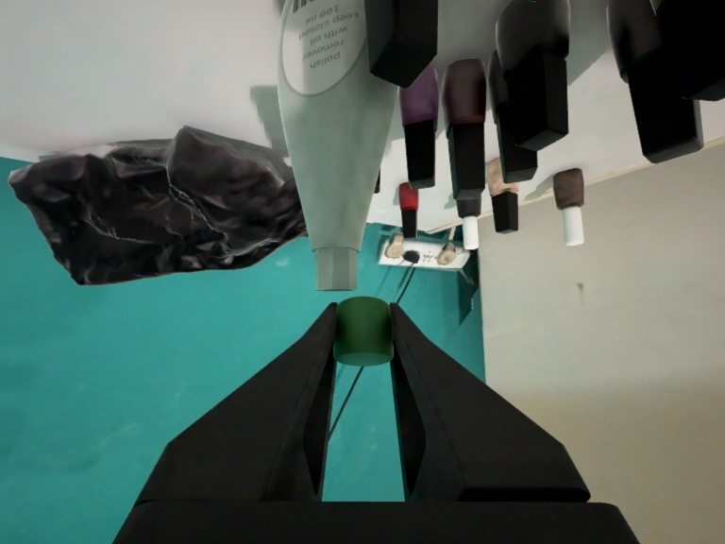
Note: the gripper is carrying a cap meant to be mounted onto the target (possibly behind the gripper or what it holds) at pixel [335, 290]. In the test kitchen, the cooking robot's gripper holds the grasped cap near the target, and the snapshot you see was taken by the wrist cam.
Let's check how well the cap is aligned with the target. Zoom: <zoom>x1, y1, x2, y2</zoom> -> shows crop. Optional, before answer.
<zoom>250, 220, 430, 400</zoom>
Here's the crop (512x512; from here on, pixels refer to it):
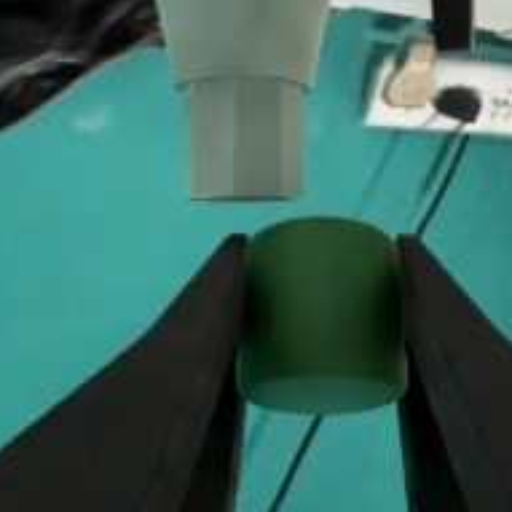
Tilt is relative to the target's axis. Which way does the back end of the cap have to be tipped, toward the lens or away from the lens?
Away from the lens
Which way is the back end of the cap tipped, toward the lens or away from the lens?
Toward the lens
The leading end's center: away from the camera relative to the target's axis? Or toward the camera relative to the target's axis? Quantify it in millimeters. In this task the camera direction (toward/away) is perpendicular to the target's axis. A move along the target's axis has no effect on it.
Hard to tell from this view: probably between 10 mm toward and 13 mm away. I'd look again from closer, or from another side.
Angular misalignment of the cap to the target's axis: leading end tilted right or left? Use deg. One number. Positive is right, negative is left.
2
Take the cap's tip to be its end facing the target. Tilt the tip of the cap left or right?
Left
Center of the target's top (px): (243, 199)
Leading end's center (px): (321, 247)
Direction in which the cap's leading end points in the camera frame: [0.00, -0.84, 0.54]
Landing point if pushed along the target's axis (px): (320, 198)
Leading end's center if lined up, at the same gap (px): (243, 247)
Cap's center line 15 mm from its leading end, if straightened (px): (322, 350)
